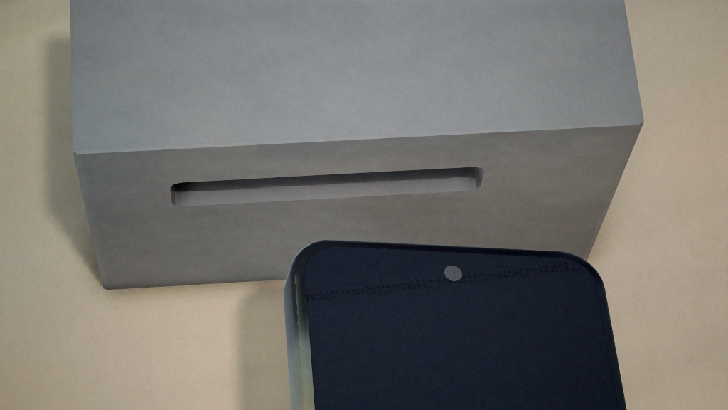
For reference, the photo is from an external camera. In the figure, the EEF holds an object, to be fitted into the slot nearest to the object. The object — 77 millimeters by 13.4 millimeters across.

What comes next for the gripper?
Tilt the object's tail end 9° to the far side, pivoting on its leading end. Roll it 11° counterclockwise, as seen from its tail end. Move the object 26.2 mm left and 5.8 mm to the far side. Then guide it straight in.

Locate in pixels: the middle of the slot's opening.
(327, 186)

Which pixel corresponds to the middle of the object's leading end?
(441, 256)

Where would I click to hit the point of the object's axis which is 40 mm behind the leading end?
(460, 404)

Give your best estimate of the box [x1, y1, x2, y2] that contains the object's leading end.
[299, 234, 582, 276]

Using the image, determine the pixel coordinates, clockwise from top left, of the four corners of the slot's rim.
(169, 183), (485, 166), (479, 190), (172, 207)

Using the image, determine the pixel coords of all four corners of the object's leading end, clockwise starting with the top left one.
(309, 234), (582, 249), (567, 276), (299, 262)

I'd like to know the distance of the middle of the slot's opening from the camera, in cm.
44.7 cm

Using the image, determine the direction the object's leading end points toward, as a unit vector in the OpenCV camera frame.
[-0.08, -0.83, 0.55]

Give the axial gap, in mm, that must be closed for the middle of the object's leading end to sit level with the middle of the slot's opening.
23.8 mm

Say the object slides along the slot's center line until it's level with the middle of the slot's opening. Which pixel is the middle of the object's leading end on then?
(432, 166)
